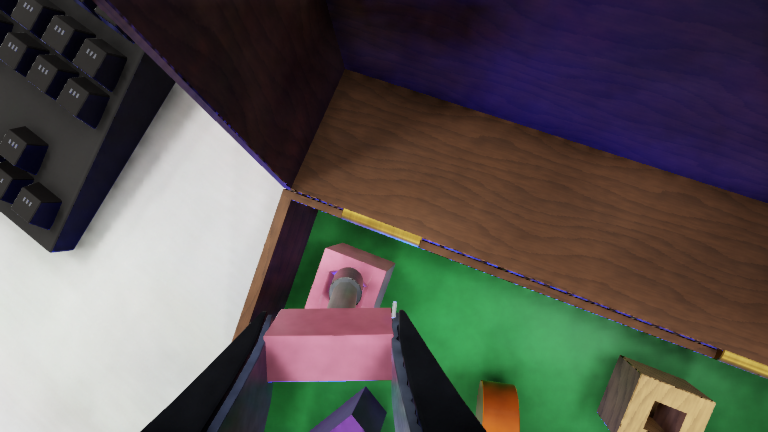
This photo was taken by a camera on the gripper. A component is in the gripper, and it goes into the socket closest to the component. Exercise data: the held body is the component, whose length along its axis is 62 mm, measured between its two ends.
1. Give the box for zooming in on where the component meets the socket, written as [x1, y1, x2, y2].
[280, 210, 400, 330]
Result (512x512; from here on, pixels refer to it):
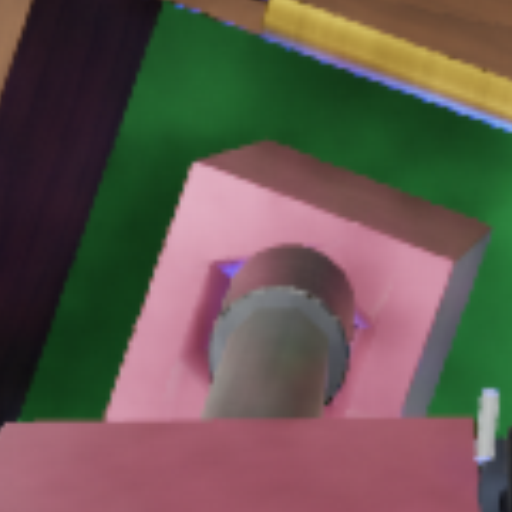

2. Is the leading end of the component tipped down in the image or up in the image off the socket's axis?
up

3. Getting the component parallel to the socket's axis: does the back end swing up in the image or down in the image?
up

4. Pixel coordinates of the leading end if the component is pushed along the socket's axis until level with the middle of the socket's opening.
[306, 295]

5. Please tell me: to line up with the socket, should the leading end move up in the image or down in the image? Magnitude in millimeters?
down, 4.4 mm

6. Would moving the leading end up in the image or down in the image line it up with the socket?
down

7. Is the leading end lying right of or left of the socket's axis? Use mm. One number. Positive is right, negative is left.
+2.9

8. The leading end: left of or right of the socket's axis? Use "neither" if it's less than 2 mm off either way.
right

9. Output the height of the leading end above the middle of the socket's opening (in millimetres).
6.0 mm

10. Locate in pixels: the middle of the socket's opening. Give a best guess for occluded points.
[275, 342]

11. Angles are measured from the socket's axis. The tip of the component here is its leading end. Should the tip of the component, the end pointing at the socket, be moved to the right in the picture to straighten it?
Yes

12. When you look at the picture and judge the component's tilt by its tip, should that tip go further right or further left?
The tip should go further right.

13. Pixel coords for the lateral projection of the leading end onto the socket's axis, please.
[258, 355]

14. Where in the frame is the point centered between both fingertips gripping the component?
[233, 497]

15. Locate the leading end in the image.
[290, 306]

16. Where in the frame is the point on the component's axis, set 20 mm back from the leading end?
[272, 380]

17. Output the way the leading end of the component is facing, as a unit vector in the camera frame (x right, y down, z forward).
[-0.01, -0.13, 0.99]

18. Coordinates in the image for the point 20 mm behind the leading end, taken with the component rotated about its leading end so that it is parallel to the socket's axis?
[226, 349]
